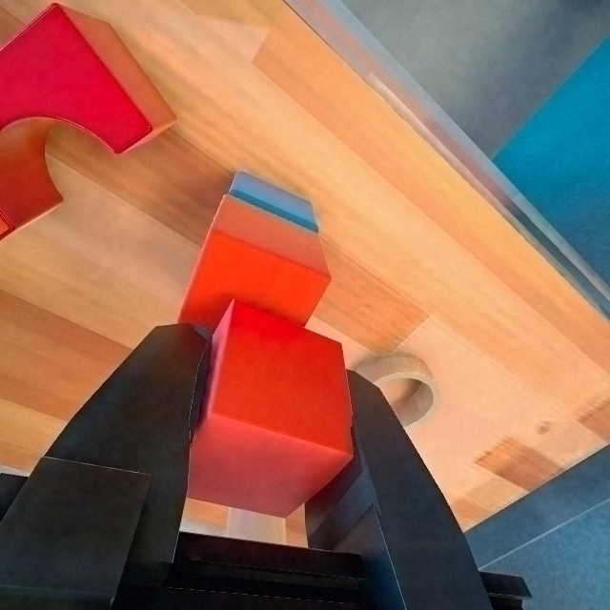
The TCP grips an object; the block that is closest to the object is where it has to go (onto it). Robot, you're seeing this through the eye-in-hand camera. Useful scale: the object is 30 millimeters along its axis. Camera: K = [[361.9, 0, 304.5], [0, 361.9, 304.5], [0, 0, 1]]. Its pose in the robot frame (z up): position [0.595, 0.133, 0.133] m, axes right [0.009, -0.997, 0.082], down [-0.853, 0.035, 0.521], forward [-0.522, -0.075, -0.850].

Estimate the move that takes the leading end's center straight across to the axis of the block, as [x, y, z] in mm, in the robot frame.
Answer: [0.7, 9.0, 0.0]
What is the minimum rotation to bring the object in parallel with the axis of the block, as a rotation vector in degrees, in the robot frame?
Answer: [3, 6, 0]
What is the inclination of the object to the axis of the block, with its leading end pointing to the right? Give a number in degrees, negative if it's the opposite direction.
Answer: 2
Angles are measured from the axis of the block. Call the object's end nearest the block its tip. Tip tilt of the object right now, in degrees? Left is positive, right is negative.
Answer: -2°
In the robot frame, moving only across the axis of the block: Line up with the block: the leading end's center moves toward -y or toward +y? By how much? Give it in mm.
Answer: 9 mm +y
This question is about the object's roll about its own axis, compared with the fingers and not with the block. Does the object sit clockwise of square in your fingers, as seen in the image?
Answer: Yes
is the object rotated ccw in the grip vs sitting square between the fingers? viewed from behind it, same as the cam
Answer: no
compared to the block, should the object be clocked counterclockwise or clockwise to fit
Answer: counterclockwise
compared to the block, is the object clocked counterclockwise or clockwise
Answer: clockwise
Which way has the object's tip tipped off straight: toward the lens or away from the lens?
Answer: Toward the lens, by 6°.
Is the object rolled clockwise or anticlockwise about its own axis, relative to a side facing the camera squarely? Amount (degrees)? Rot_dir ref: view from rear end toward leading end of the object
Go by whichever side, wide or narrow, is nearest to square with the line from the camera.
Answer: 23 deg clockwise
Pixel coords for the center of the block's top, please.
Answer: [228, 354]
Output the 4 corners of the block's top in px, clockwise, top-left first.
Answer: [208, 228], [334, 278], [242, 440], [141, 417]
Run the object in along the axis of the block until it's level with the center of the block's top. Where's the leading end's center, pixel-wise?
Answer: [263, 355]
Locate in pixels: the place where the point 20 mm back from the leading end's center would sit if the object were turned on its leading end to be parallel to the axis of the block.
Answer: [262, 421]
